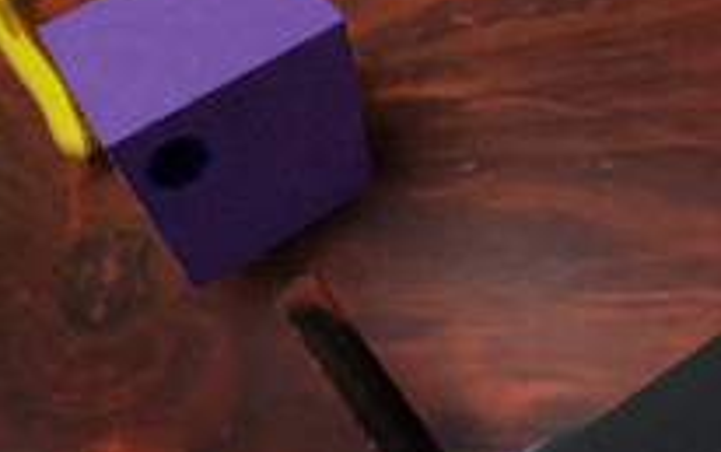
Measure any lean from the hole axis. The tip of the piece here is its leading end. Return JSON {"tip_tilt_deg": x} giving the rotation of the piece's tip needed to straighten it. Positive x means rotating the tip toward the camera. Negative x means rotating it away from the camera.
{"tip_tilt_deg": -15}

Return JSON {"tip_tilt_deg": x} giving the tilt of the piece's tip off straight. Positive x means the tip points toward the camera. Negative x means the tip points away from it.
{"tip_tilt_deg": 15}

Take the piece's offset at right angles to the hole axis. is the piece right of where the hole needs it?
yes

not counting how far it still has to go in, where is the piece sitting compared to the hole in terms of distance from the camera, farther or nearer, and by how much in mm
farther, 7 mm

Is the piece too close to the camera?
No.
